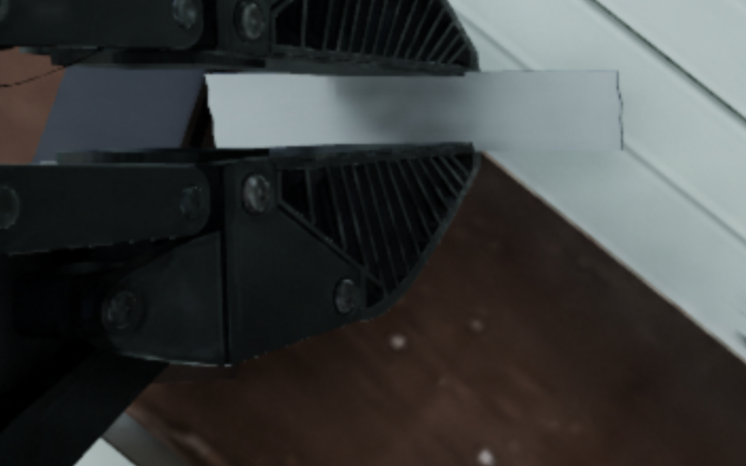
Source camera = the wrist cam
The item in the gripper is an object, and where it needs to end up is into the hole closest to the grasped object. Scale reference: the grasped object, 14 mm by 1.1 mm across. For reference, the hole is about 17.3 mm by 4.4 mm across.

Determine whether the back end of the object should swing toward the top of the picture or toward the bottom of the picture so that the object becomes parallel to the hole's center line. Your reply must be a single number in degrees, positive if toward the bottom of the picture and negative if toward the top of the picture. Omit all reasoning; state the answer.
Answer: 12

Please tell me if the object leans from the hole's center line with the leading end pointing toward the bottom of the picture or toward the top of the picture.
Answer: down

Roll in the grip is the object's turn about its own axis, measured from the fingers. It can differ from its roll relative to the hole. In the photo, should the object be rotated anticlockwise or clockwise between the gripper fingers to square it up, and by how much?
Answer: It should be rotated 11° clockwise between the fingers.

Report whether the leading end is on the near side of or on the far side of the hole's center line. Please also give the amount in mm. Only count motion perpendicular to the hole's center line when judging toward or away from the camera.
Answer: near side, 9.1 mm

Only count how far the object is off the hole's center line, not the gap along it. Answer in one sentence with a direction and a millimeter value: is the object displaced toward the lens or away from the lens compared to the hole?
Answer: It is displaced 9.1 mm toward the lens.

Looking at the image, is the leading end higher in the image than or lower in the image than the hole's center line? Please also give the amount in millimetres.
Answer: lower, 1.3 mm

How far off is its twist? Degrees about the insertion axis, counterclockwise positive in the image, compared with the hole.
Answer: +25

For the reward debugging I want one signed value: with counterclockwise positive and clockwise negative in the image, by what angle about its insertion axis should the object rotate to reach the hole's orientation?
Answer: -25°

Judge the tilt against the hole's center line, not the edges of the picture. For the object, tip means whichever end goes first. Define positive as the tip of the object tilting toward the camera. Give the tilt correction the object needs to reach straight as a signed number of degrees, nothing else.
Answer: 10

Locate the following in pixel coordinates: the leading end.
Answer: (211, 112)

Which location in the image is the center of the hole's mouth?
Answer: (208, 104)

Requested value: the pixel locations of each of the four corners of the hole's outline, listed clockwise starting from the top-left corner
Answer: (218, 57), (228, 64), (199, 150), (188, 145)

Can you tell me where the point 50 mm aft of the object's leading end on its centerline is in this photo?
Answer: (478, 111)

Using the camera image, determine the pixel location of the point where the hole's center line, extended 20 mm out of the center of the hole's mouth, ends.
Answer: (314, 128)

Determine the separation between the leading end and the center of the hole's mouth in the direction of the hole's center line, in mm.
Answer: 5.2 mm

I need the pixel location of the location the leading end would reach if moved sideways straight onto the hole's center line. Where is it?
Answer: (236, 110)

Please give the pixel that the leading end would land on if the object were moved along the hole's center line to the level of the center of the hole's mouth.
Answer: (182, 105)

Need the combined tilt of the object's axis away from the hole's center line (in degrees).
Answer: 16 degrees
